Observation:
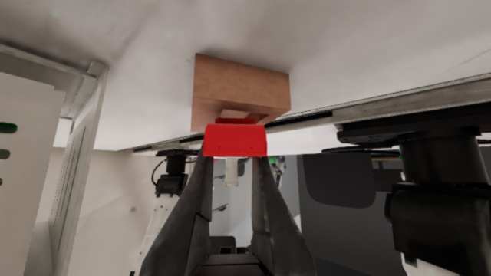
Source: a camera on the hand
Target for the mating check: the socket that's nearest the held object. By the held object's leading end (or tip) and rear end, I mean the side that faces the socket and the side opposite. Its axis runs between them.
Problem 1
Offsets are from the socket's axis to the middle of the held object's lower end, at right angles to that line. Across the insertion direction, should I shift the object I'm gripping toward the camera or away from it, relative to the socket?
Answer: I should shift it away from the camera.
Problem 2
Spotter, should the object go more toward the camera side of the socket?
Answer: No
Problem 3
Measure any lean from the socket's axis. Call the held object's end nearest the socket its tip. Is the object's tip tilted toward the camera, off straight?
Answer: Yes.
